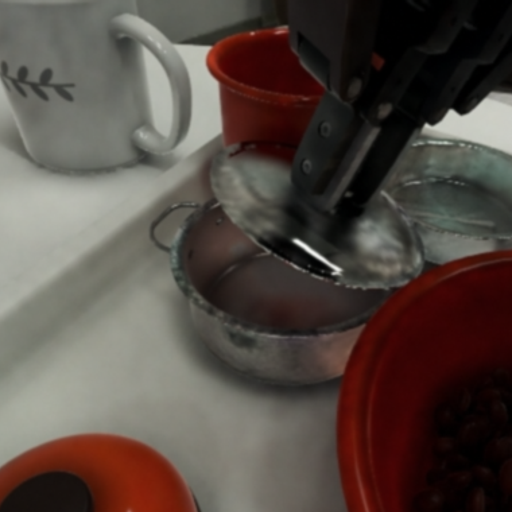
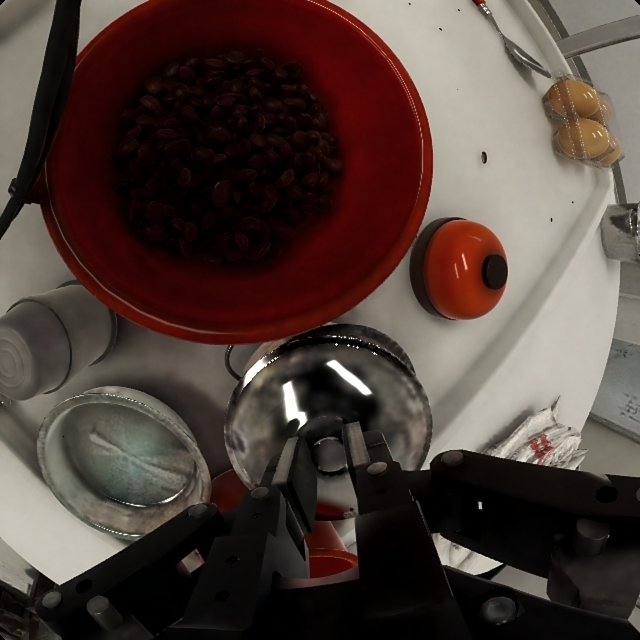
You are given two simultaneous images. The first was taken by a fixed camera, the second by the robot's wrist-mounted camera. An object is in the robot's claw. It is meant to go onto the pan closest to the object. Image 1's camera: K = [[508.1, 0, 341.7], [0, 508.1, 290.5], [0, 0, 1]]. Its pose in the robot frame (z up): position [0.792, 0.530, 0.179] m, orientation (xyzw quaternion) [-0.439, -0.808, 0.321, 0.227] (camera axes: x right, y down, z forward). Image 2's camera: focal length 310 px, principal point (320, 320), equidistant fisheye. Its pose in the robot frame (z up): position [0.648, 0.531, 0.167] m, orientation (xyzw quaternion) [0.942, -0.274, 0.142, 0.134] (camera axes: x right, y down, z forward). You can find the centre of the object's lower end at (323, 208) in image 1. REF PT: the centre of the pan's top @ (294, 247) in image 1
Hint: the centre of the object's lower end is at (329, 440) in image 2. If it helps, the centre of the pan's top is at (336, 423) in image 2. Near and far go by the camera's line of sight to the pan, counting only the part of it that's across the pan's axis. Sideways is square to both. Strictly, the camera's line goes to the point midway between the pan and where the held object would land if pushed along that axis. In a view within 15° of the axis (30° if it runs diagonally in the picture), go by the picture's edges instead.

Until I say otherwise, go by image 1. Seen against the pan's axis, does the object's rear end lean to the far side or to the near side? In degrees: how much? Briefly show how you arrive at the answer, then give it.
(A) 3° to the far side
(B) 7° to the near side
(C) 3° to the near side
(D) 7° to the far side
Leading end at (323, 208)
10 mm back along its center line: (334, 187)
If it were straight, that would be at (325, 186)
The difference has a component of 0.8 px to the far side
At about 1.44 px/mm, that's 0.8 / 1.44 = 0.6 mm
Its rear end leans asin(0.6 / 10) = 3° that way, so its leading end points to the near side
Answer: A

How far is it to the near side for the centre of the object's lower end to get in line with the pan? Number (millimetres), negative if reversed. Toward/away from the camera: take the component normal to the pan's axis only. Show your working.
Image 1: leading end at (323, 208), pan at (294, 247)
Image 2: leading end at (329, 440), pan at (336, 423)
Let g be the gap along the axis, d the offset away from image 1's camera, and s the offset to the right in image 1
s ≈ 11.1 mm
In image 1 it looks 15.5 mm out along the axis: 0.78 g + 0.63 d - 0.02 s = 15.5
In image 2 it looks -7.2 mm across the axis (right is positive): -0.89 d - 0.46 s = -7.2
Solving: g = 18.3 mm, d = 2.4 mm
Answer: 2.4

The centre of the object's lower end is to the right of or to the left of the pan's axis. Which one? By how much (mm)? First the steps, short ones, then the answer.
Leading end at (323, 208), pan at (294, 247)
Gap along the axis ≈ 18.4 mm
Pushed straight on, it lands at (321, 245)
Its miss has a component of 26.8 px right
Scale that way ≈ 2.41 px/mm
Offset = 26.8 / 2.41 = 11.1 mm
Answer: Right, 11.1 mm

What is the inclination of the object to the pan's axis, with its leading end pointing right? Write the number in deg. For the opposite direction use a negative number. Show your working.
Leading end at (323, 208)
10 mm back along its center line: (334, 187)
If it were straight, that would be at (325, 186)
The difference has a component of 9.0 px right
At about 2.62 px/mm, that's 9.0 / 2.62 = 3.4 mm
Its rear end leans asin(3.4 / 10) = 20° that way, so its leading end points left
Answer: -20
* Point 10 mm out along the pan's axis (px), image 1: (294, 227)
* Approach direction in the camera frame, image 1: [-0.09, 0.72, 0.69]
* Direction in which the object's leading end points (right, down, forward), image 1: [-0.42, 0.70, 0.58]
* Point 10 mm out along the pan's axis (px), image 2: (344, 432)
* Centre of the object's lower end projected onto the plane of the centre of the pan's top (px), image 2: (315, 421)
